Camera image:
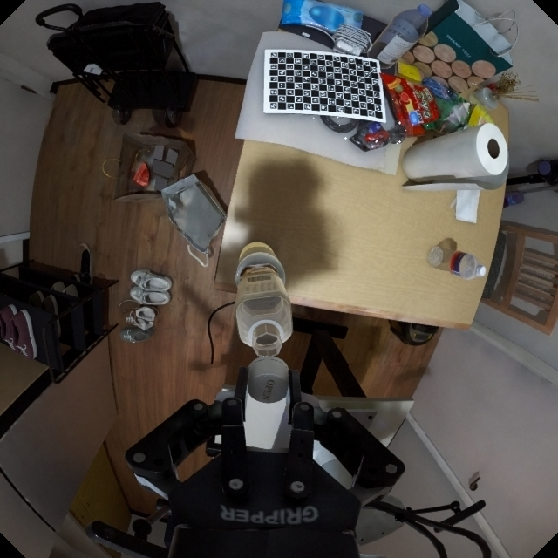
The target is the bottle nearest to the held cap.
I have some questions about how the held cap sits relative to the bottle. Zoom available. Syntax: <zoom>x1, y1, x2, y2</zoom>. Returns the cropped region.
<zoom>230, 300, 330, 400</zoom>
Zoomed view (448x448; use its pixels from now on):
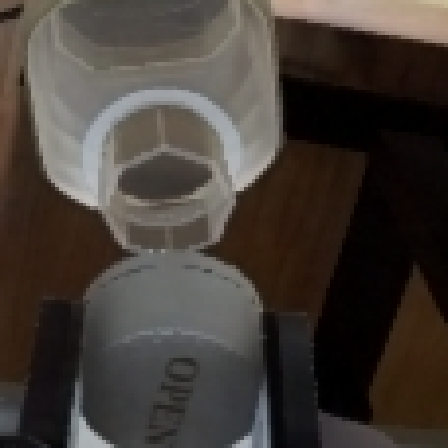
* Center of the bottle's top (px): (167, 205)
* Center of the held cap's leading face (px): (172, 321)
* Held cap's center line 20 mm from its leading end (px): (170, 399)
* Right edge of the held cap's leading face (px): (264, 315)
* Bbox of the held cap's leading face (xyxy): [80, 249, 263, 386]
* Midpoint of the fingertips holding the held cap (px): (171, 349)
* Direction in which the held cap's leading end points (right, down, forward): [-0.02, -0.32, 0.95]
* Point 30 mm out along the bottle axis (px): (177, 290)
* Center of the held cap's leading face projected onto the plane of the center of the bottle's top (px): (162, 234)
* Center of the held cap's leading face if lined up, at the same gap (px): (177, 289)
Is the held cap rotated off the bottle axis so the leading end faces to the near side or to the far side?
Near side
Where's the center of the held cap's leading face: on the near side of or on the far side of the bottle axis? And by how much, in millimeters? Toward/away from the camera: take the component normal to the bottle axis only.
Far side, 6.4 mm
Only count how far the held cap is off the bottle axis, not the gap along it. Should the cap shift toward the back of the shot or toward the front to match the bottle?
Toward the front
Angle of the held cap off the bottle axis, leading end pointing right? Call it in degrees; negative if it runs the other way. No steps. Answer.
5
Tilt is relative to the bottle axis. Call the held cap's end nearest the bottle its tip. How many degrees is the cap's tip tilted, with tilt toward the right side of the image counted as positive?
5°
